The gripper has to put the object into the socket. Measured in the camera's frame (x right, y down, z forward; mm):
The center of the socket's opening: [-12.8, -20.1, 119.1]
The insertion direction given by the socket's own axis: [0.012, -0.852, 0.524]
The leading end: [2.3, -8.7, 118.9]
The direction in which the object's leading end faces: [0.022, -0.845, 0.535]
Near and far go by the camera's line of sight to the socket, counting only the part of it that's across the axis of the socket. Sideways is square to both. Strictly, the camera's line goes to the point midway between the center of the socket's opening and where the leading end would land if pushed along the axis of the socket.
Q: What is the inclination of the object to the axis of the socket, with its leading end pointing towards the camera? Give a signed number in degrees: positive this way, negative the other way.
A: -1
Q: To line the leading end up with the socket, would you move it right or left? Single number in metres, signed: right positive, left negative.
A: -0.016
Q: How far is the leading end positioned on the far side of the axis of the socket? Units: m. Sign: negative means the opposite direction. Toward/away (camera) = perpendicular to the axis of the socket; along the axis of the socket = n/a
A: 0.005
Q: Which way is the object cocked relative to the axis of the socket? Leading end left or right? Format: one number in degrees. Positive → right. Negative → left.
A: 1
